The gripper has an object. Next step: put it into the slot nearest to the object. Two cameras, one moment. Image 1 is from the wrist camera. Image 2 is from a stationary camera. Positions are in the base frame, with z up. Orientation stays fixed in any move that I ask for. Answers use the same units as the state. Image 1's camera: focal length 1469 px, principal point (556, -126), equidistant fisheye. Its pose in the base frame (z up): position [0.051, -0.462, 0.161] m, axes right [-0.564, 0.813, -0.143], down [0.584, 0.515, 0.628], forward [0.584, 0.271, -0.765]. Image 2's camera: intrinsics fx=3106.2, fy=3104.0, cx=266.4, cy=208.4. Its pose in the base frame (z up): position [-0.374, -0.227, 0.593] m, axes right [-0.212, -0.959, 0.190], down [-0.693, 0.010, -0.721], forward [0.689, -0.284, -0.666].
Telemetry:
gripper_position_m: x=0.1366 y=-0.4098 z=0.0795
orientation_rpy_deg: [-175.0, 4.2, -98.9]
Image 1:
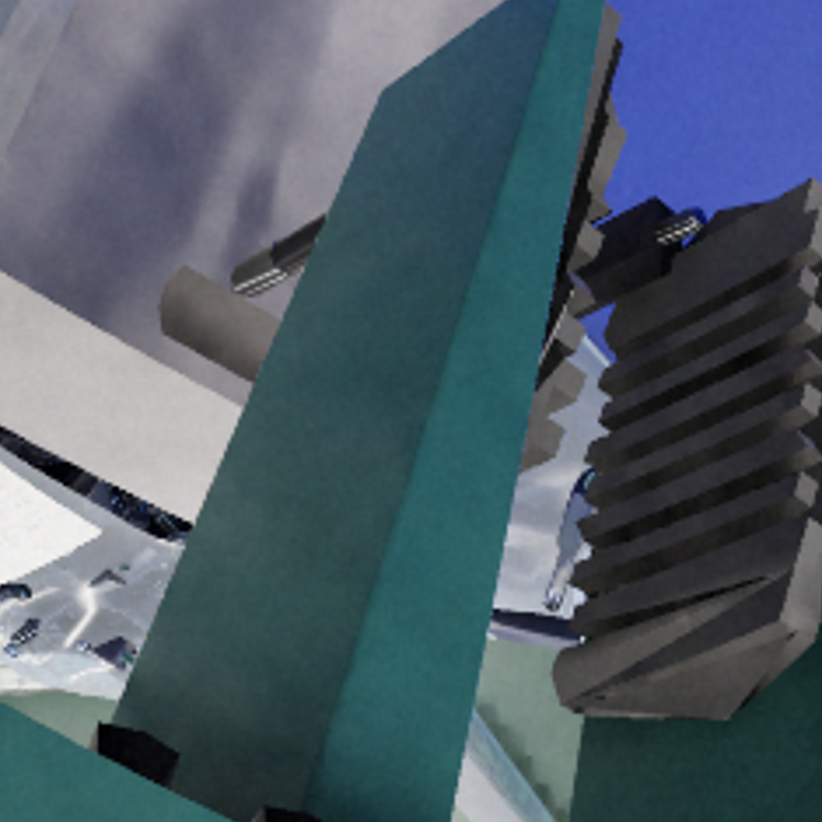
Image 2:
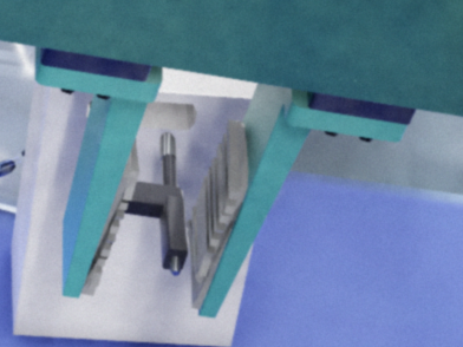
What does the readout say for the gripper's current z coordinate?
0.0795 m
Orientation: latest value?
[-175.0, 4.2, -98.9]
